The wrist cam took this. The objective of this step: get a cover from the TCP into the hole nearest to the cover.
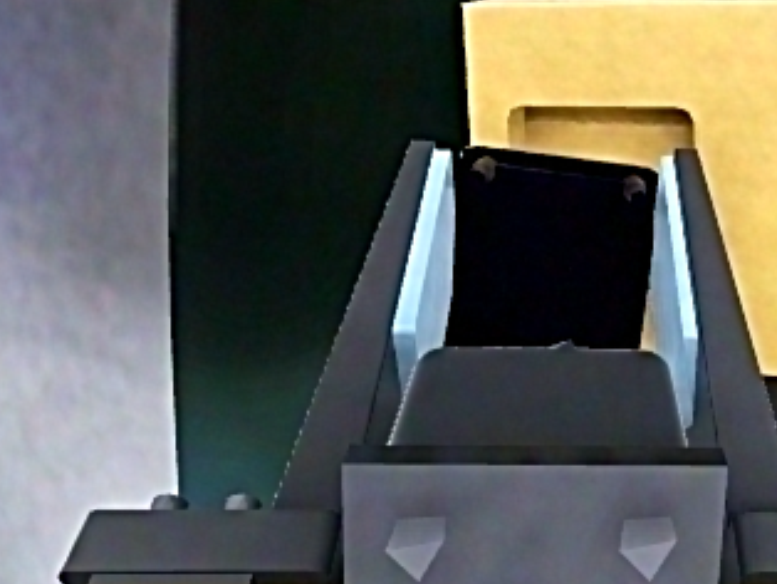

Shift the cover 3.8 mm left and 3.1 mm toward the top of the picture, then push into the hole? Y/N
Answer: No. That move goes the wrong way. Tilt the cover's back end 16.3 deg left and 9.8 deg toward the bottom of the picture, pivoting on its leading end. Roll it 8.9 deg counterclockwise, as seen from its back end. Move the cover 3.8 mm right and 3.1 mm toward the top of the picture. Then push it straight in.
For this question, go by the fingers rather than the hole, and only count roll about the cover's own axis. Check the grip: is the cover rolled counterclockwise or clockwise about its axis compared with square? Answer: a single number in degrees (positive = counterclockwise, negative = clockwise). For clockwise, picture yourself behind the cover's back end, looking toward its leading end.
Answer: -6.0
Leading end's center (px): (547, 267)
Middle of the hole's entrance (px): (601, 208)
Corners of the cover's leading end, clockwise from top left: (461, 140), (664, 168), (633, 393), (428, 368)
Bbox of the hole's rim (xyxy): [506, 104, 698, 315]
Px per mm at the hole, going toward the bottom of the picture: 4.3
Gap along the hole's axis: 26.1 mm
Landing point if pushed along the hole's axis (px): (584, 220)
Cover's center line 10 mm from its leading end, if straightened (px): (529, 289)
